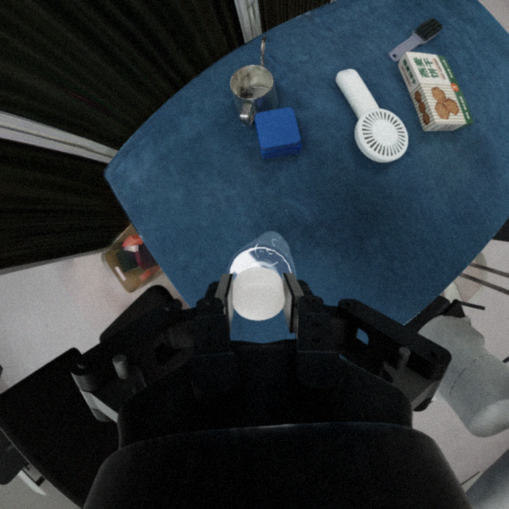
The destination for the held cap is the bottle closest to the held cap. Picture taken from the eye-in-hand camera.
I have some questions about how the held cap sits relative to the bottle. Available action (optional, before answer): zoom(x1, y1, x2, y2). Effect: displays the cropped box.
zoom(220, 220, 320, 320)
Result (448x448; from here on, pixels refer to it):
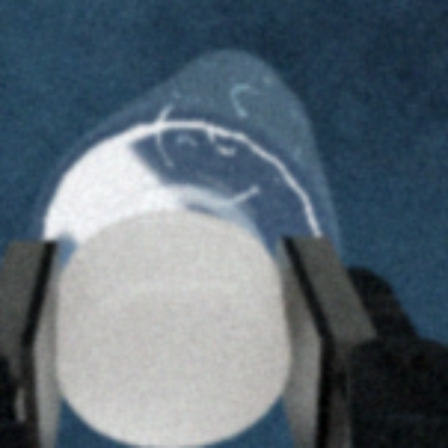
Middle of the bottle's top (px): [178, 277]
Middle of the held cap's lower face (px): [169, 301]
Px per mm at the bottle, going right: 5.9
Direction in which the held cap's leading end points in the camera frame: [-0.03, -0.53, 0.85]
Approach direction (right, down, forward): [0.12, -0.14, 0.98]
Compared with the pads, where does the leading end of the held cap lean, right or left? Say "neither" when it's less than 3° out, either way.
neither
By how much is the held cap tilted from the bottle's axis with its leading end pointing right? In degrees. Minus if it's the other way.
-8
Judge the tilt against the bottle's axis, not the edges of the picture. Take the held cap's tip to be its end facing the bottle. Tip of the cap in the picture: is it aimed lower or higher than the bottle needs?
higher
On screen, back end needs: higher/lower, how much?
Higher, 24°
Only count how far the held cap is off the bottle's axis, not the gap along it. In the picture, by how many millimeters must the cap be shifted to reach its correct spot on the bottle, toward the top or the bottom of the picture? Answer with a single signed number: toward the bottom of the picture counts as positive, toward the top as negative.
+5 mm
